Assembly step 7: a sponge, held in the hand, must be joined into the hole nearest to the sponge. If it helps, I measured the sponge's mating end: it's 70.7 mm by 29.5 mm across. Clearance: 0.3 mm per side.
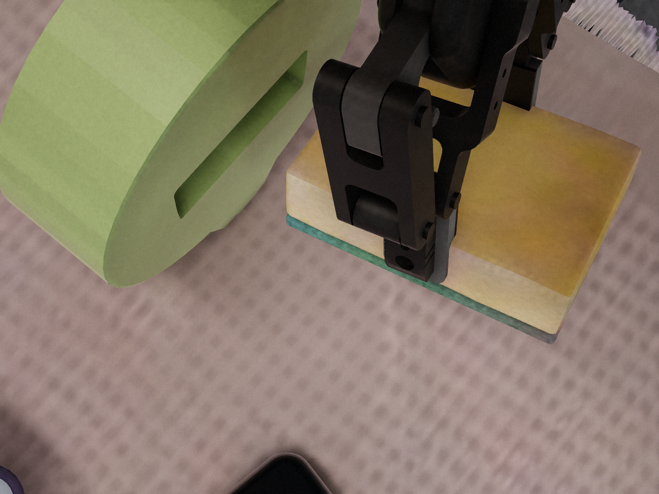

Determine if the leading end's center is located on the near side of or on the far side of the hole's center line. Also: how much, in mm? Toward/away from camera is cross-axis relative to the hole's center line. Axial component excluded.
5.6 mm to the far side
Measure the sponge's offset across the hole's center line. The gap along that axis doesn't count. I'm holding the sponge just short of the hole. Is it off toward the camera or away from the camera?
It's off away from the camera.
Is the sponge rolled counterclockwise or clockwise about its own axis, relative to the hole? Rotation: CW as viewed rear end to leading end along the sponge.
Clockwise
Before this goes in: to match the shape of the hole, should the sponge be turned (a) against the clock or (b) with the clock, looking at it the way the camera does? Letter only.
a
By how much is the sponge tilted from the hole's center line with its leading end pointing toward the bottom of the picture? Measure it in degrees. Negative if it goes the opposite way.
14
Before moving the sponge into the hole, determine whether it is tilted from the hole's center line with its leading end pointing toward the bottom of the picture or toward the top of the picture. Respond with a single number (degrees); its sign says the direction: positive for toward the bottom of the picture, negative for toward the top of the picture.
14
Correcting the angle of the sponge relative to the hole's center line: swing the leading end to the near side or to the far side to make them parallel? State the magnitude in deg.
10 deg to the near side
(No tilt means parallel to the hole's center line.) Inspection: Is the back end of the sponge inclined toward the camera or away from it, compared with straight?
The back end is inclined 10° toward the camera.
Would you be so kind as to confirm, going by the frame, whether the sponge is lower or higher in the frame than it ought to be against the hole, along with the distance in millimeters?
Higher, 20.3 mm
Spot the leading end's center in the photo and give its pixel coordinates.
(332, 132)
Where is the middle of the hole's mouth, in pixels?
(243, 135)
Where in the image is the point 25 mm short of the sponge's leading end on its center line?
(394, 158)
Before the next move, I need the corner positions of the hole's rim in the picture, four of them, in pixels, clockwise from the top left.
(308, 46), (303, 84), (180, 220), (172, 194)
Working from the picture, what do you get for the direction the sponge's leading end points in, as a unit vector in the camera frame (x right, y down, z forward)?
[-0.87, -0.40, 0.28]
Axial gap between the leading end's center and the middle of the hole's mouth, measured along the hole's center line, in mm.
24.1 mm
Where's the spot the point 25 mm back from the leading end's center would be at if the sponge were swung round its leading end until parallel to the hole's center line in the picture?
(387, 175)
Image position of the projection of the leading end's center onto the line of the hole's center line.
(295, 176)
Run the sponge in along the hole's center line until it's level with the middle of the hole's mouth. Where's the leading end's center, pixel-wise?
(280, 92)
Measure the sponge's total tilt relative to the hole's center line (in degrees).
17
